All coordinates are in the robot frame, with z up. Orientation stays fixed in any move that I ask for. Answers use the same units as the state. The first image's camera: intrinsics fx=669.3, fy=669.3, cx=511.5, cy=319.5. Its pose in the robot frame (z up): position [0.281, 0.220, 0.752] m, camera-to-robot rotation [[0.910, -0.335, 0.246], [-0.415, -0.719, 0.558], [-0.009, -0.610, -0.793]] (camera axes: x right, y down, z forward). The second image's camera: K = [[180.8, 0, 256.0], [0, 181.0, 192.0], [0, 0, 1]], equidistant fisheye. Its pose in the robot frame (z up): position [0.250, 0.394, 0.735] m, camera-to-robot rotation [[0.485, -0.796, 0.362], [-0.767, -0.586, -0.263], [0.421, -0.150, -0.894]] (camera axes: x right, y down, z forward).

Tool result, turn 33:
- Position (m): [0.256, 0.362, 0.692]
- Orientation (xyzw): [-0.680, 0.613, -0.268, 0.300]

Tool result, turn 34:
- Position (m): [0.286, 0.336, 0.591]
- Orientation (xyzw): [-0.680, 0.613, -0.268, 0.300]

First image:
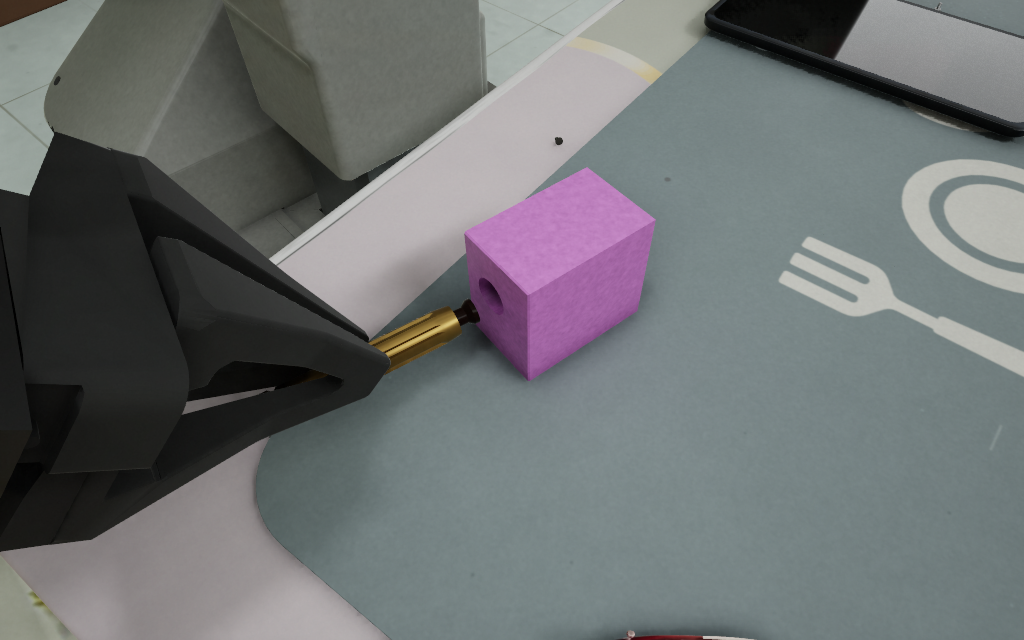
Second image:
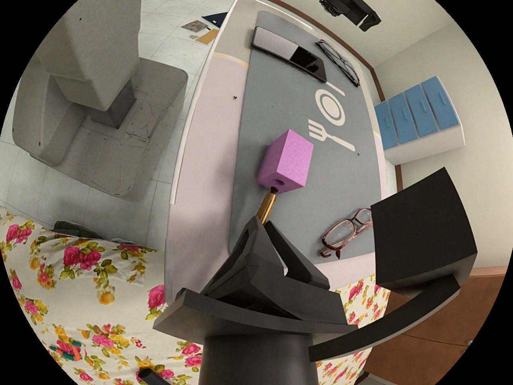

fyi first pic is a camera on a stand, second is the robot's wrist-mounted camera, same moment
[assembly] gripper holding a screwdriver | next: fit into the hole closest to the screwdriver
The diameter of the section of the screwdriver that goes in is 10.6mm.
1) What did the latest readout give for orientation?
[-0.680, 0.613, -0.268, 0.300]

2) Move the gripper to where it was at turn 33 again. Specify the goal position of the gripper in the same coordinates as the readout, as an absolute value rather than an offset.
[0.256, 0.362, 0.692]
